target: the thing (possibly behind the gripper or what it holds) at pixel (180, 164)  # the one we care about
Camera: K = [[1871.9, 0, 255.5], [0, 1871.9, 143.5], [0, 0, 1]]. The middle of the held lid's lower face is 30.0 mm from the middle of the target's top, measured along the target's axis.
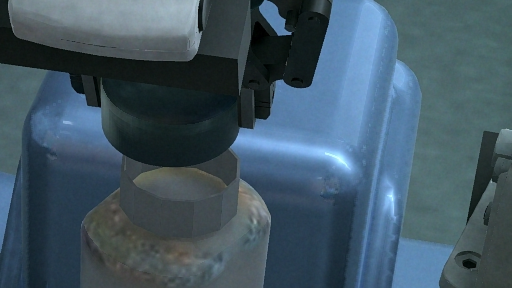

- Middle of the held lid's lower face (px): (170, 122)
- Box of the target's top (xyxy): [121, 129, 240, 202]
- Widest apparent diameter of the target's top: 120 px
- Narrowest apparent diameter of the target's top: 72 px
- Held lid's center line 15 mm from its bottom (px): (171, 95)
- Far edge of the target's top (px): (182, 129)
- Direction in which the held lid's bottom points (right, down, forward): [-0.05, 0.76, 0.65]
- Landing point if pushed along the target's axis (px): (167, 176)
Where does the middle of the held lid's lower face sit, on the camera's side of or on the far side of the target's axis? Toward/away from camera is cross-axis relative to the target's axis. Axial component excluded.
Camera's side
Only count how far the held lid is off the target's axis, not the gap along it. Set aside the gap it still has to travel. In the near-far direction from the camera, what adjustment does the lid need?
Move it farther from the camera.
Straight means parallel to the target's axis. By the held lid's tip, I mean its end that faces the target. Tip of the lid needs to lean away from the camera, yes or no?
No
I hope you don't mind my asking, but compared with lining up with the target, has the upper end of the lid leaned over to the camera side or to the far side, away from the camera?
Camera side
